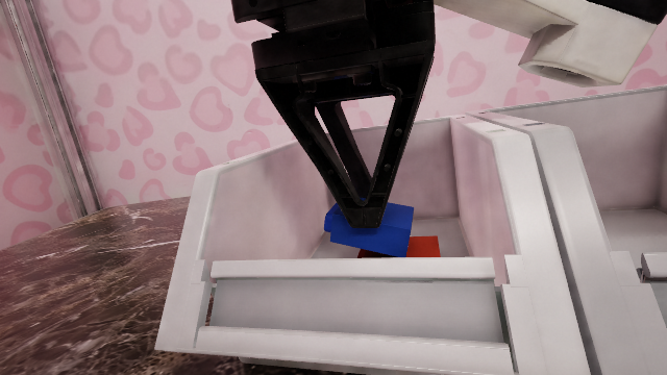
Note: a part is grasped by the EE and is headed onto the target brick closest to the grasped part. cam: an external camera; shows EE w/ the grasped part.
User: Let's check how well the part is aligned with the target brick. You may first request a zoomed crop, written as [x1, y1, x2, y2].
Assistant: [280, 140, 510, 370]
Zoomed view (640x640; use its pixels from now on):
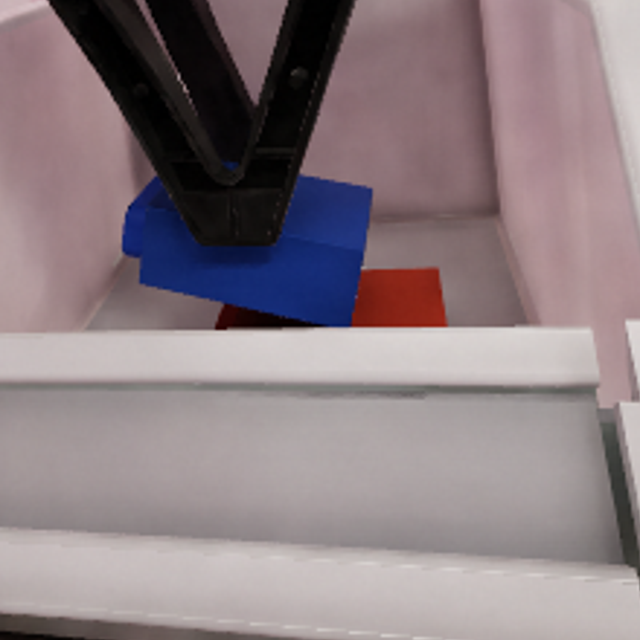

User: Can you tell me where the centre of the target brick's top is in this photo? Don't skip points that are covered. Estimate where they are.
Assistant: (337, 304)

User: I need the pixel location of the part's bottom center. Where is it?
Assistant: (255, 270)

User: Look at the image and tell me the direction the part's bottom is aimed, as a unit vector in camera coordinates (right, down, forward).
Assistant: [-0.09, 0.95, 0.31]

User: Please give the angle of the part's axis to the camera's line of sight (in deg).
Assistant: 64°

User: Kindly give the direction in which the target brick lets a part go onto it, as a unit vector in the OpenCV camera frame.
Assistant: [0.15, 0.96, 0.24]

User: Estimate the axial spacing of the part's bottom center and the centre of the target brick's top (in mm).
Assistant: 6.8 mm

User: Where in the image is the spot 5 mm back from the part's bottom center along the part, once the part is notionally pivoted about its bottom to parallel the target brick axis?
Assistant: (252, 247)

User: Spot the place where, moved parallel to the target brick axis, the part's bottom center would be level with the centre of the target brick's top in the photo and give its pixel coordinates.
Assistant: (259, 302)

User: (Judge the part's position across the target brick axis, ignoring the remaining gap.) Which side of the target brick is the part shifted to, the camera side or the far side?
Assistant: The far side, 3.7 mm.

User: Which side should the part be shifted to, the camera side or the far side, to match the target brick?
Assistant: The camera side, 3.7 mm.

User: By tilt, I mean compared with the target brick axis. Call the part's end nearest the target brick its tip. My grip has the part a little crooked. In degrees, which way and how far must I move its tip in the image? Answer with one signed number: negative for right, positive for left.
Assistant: -14°

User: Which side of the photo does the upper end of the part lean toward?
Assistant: The right.

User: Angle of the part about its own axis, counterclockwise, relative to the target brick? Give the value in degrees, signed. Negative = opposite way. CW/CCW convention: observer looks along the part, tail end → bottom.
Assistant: -2

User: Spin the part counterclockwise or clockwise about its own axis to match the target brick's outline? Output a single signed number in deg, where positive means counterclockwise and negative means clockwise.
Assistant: 2

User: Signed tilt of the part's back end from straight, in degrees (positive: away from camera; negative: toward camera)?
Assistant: -3°

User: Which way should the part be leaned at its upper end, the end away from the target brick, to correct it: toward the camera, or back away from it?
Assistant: Back away from it

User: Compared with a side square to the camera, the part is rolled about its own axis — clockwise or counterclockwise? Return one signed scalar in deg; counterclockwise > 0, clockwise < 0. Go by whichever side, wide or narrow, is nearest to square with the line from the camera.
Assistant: -6
